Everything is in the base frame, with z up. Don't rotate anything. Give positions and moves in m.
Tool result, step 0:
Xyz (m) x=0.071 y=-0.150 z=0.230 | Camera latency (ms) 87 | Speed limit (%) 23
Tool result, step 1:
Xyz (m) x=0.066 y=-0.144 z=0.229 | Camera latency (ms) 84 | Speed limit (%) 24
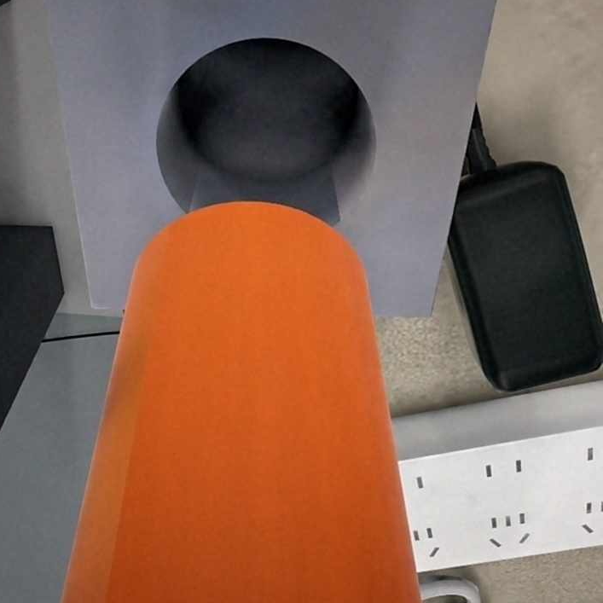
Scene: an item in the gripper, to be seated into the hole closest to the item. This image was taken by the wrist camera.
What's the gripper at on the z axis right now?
0.229 m
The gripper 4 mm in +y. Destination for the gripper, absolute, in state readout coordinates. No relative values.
x=0.066 y=-0.140 z=0.229
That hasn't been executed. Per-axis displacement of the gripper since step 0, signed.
x=-0.005 y=0.006 z=-0.001
